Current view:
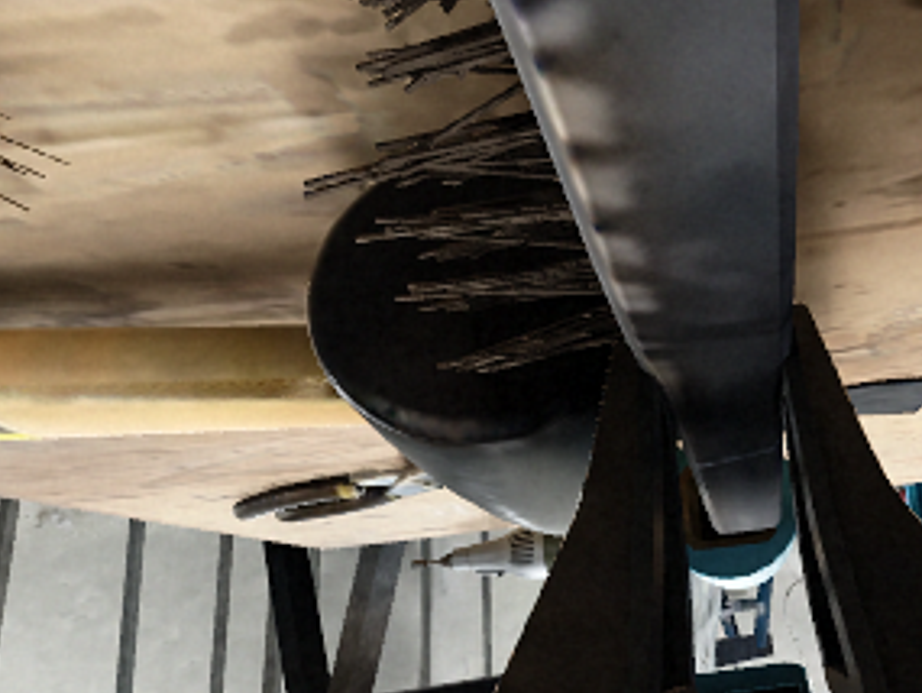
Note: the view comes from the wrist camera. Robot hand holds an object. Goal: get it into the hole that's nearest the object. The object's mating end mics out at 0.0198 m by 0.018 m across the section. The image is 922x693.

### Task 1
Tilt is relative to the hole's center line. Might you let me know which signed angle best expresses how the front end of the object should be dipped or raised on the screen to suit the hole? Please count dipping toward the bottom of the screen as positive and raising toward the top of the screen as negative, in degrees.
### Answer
-6°

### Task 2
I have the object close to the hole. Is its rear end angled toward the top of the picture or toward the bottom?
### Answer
Top

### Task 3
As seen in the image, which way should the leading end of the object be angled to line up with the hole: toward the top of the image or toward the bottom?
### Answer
top

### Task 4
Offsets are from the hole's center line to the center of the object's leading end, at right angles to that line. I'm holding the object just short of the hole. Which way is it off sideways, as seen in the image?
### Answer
Right.
